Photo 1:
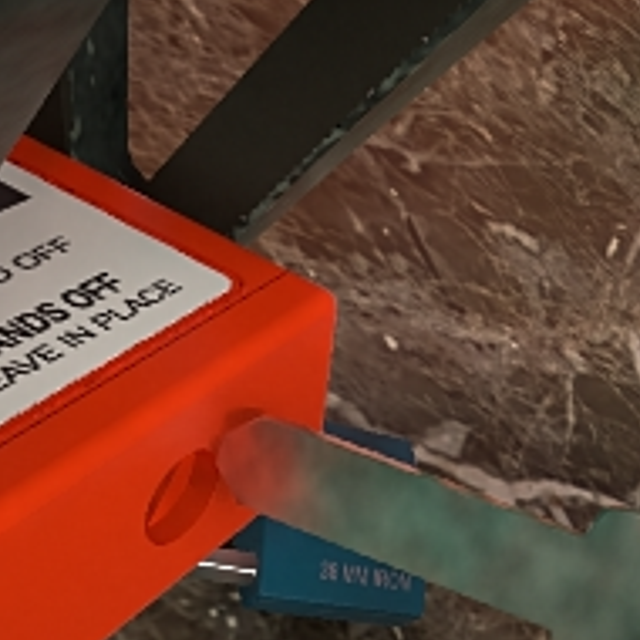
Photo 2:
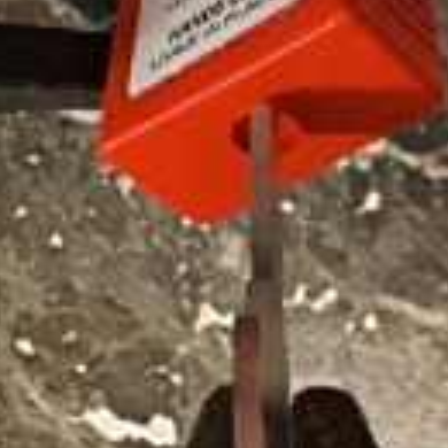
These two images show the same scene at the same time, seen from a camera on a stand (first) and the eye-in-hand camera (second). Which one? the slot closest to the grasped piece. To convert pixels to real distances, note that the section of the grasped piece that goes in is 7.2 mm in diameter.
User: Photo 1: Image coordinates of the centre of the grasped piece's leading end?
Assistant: (224, 447)
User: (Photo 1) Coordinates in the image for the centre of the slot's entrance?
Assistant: (182, 497)
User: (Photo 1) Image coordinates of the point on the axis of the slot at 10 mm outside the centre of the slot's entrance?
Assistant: (287, 558)
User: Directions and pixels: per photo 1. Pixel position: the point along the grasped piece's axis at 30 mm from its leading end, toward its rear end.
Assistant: (586, 587)
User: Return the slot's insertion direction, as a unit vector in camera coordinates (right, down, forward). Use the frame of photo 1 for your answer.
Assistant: [-0.86, -0.46, 0.23]
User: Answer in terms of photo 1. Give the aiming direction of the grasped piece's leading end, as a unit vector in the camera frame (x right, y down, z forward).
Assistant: [-0.91, -0.34, 0.21]
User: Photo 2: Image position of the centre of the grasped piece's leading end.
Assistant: (265, 114)
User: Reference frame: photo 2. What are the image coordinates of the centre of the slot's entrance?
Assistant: (266, 134)
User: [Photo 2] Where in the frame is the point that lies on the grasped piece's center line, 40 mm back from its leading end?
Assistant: (268, 409)
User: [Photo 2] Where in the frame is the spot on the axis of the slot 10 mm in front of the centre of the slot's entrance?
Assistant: (265, 202)
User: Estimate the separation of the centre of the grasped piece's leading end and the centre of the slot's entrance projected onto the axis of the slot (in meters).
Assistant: 0.001 m
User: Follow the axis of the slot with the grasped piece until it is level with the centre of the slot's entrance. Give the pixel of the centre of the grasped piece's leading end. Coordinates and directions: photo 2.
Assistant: (265, 106)
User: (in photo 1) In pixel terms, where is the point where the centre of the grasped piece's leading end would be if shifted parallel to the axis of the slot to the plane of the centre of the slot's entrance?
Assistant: (211, 439)
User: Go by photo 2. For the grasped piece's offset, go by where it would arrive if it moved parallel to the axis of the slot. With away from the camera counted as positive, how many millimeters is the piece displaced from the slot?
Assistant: -5 mm
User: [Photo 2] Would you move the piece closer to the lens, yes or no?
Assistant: No
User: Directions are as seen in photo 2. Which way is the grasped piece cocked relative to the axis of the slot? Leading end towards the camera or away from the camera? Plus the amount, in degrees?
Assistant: away, 7 degrees
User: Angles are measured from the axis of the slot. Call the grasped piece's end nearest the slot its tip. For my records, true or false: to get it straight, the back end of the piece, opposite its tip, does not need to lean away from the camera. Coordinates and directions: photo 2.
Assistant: False
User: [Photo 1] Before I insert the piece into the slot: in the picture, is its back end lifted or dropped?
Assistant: Lifted
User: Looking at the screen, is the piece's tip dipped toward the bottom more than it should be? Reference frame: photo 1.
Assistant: Yes
